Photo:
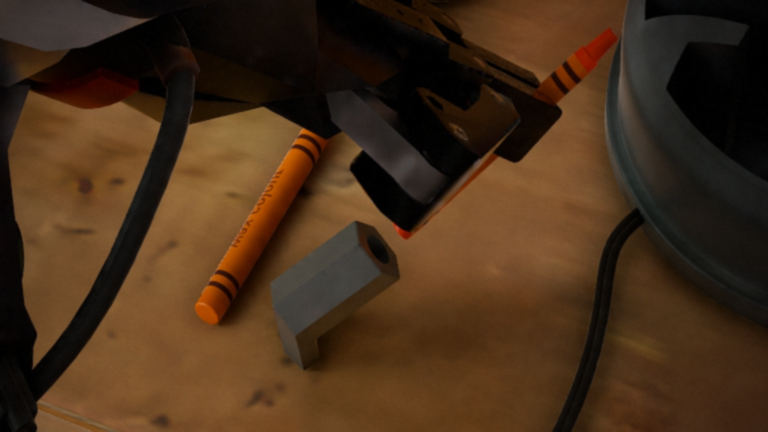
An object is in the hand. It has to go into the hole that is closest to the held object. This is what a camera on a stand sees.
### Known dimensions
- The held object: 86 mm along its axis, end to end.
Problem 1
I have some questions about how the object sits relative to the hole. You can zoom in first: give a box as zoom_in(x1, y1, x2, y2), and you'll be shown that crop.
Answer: zoom_in(340, 200, 440, 300)
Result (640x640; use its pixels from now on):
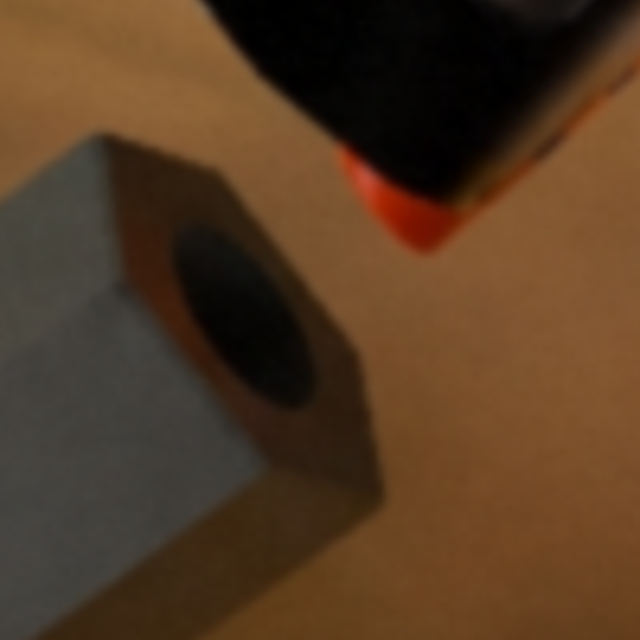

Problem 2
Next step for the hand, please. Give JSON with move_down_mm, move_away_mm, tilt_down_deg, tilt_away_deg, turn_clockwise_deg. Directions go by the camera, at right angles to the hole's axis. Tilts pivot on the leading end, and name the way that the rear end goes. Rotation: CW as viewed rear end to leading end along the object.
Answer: {"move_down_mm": 0.6, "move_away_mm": -0.1, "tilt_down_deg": 6, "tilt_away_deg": -6, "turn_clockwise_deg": 0}
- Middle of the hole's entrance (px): (244, 315)
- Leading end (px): (379, 201)
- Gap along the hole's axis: 9 mm
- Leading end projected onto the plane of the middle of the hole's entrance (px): (237, 304)
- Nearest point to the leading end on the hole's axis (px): (386, 212)
